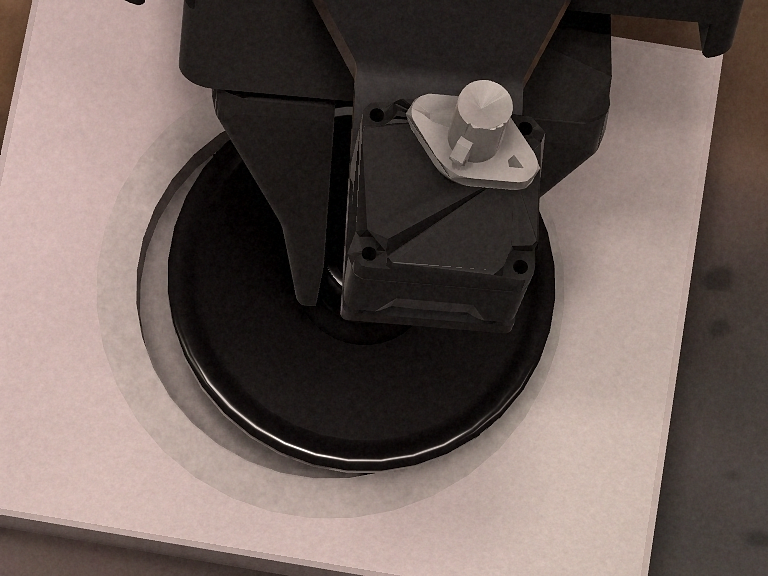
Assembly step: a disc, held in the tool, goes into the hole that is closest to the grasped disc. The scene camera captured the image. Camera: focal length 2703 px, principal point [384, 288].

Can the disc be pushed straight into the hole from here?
Not yet. Swing the disc's top 5° left, pivoting on its lower end. Shift the disc 6 mm left. Then guide it straight in.
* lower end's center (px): [361, 281]
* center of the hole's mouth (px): [330, 286]
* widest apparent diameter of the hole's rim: 389 px
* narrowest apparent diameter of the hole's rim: 376 px
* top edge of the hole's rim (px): [331, 99]
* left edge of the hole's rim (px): [135, 285]
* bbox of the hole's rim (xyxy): [136, 100, 524, 478]
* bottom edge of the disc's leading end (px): [361, 473]
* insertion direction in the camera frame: [-0.01, 0.23, 0.97]
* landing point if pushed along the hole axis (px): [361, 285]
